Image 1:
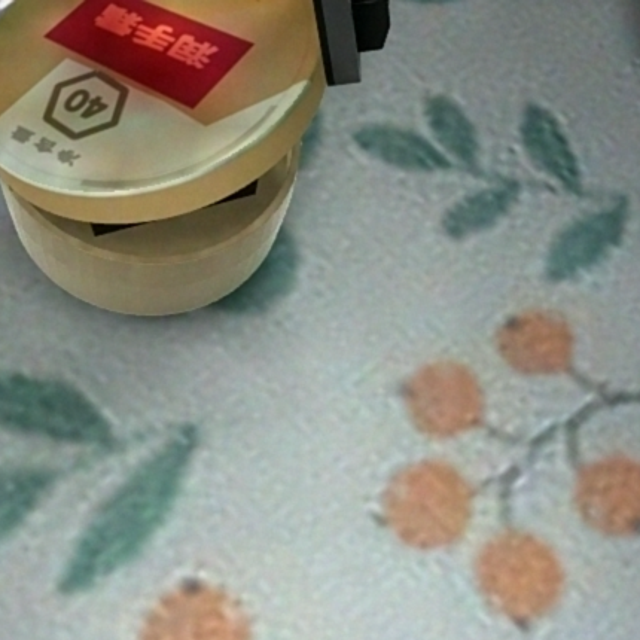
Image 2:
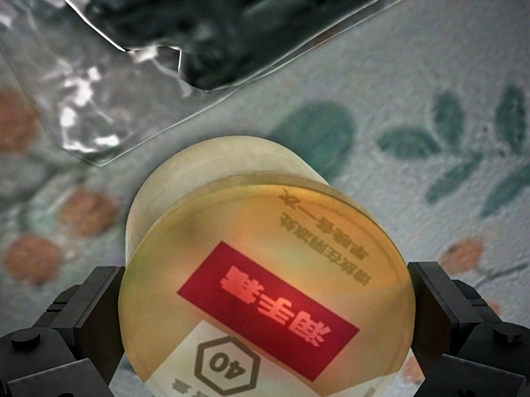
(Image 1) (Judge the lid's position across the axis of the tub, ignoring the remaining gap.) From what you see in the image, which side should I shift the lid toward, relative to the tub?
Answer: The left

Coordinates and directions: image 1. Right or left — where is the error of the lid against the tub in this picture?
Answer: Right

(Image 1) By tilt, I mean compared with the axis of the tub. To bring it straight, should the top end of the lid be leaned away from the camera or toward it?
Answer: Lean it 10 degrees toward the camera.

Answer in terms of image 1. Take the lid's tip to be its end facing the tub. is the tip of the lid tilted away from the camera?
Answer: no

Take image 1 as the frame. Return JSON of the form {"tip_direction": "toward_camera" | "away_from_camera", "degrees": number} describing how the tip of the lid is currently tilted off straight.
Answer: {"tip_direction": "toward_camera", "degrees": 10}

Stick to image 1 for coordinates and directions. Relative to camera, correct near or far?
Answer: Near

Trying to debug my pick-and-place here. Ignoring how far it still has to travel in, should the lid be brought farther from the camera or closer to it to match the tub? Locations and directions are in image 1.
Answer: Closer

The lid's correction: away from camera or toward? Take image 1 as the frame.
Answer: Toward the camera.

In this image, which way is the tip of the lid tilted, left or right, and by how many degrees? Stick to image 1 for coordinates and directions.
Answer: Right, 17 degrees

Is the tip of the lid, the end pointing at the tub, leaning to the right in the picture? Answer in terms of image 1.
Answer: Yes

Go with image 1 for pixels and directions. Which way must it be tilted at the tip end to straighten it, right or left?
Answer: left
